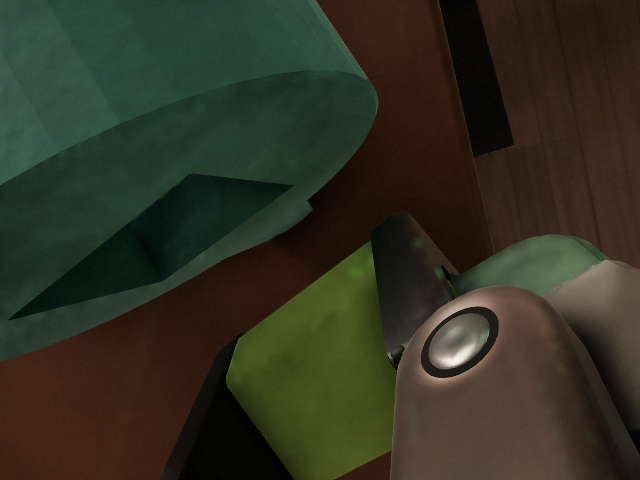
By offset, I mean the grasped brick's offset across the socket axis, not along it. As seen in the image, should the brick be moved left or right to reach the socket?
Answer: Left

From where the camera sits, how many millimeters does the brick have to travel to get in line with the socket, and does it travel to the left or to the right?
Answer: 17.0 mm, to the left

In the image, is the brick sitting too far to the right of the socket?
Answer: Yes

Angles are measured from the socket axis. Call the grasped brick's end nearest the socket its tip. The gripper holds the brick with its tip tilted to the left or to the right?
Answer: The tip is tilted to the left.

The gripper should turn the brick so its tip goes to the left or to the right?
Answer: So the tip goes to the right.

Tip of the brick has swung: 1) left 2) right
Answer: 1
